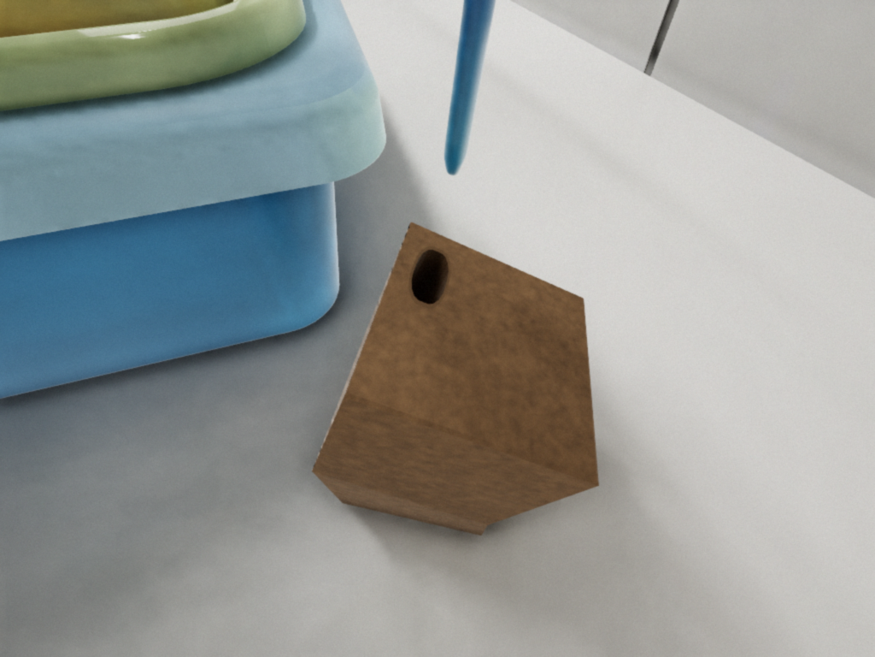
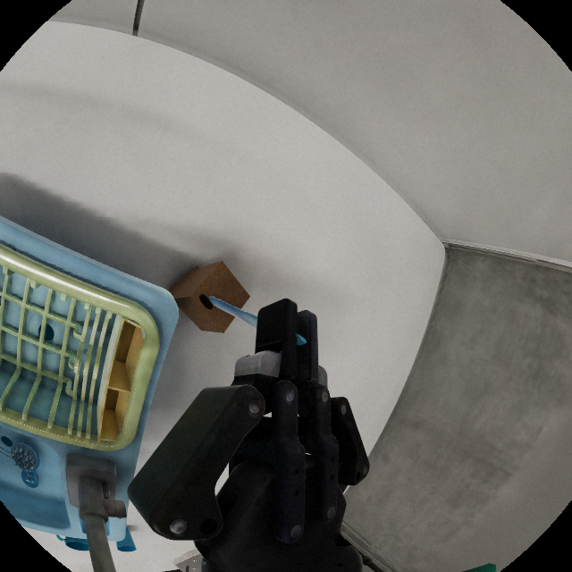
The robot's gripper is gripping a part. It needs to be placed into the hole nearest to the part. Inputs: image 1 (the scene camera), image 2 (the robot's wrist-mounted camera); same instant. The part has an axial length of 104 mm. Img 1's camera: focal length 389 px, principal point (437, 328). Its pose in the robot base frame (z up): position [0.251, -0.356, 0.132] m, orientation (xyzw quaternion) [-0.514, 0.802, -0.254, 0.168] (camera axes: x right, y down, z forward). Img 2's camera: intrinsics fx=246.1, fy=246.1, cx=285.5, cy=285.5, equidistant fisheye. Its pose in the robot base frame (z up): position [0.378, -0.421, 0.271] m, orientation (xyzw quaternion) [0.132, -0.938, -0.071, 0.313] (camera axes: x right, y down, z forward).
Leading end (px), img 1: (453, 170)
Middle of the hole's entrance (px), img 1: (430, 275)
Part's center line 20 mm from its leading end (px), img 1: (473, 41)
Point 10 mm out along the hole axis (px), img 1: (448, 241)
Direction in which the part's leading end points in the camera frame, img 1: [-0.10, 0.54, 0.84]
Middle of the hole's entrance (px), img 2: (206, 301)
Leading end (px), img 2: (211, 300)
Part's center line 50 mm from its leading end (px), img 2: (244, 316)
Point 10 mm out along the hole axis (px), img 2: (211, 301)
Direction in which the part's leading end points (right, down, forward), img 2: [-0.66, -0.15, 0.74]
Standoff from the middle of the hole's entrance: 20.6 mm
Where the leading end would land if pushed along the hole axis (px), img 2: (199, 301)
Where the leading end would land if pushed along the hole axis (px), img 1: (416, 250)

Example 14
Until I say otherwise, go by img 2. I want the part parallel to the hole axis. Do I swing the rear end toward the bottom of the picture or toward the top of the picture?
Up

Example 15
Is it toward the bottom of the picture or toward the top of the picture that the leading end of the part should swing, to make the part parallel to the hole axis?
Down

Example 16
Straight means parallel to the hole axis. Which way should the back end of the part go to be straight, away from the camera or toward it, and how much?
Away from the camera, 7 degrees.

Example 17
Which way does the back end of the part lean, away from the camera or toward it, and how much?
Toward the camera, 7 degrees.

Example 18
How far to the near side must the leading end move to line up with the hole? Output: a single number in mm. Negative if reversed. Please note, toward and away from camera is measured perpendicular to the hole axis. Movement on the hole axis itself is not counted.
-7.0

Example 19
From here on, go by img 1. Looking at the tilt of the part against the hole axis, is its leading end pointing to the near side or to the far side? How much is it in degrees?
Far side, 8 degrees
